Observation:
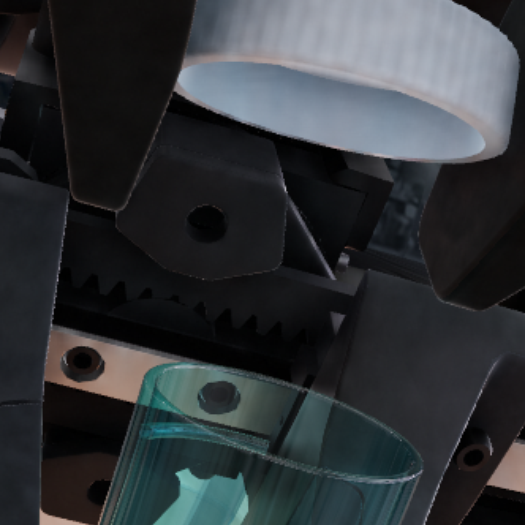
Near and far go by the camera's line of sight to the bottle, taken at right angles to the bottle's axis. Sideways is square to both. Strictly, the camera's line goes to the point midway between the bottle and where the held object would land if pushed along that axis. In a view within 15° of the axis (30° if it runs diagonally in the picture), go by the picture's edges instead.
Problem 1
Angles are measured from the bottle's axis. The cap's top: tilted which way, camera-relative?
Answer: Away from the camera.
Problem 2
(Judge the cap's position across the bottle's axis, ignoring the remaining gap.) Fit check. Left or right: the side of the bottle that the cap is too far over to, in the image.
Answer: Left
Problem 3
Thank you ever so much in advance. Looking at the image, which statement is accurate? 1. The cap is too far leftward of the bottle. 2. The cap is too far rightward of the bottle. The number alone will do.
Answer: 1
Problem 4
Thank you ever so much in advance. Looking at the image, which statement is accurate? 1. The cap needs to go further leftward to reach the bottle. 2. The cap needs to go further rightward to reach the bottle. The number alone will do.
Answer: 2
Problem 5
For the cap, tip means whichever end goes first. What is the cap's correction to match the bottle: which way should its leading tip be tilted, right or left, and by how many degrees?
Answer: Left, 4.0 degrees
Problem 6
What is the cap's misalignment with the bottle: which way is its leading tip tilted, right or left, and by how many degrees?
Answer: Right, 4.0 degrees
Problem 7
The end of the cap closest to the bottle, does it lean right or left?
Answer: It leans right.
